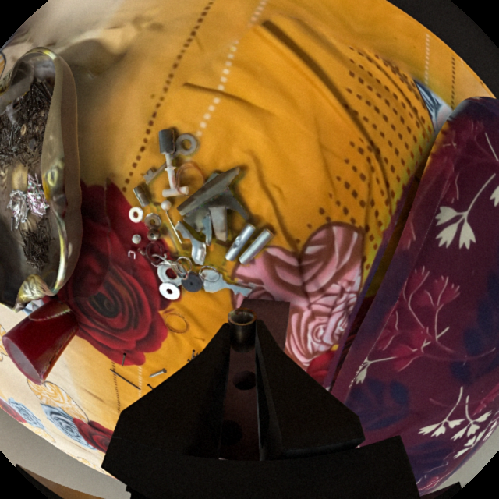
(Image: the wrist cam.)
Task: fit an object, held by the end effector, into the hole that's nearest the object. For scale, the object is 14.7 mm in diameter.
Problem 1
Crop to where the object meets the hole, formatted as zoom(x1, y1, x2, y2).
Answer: zoom(180, 280, 320, 420)
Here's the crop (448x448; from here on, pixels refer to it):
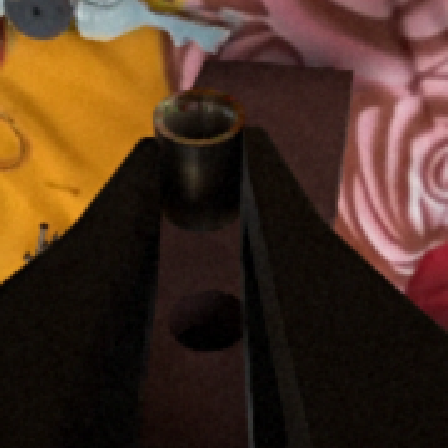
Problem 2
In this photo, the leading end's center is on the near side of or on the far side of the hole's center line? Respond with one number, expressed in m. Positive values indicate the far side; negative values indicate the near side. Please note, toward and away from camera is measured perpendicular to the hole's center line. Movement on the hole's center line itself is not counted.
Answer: 0.0048
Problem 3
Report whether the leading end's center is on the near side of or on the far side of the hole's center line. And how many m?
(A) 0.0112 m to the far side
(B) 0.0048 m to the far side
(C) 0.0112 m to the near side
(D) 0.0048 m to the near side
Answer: B
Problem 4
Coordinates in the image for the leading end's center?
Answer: (201, 202)
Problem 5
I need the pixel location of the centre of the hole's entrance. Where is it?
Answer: (208, 319)
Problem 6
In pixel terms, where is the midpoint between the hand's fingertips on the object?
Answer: (201, 158)
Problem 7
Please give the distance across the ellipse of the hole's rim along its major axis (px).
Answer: 82 px
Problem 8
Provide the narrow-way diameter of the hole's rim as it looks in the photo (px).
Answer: 62 px
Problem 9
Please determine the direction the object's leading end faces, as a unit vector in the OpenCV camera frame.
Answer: [0.00, 0.93, 0.37]
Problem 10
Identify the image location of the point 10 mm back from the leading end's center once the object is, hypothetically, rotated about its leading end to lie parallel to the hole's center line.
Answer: (199, 160)
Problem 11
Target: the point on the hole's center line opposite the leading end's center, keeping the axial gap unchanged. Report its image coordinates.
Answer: (201, 221)
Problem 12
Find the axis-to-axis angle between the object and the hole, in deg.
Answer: 2°
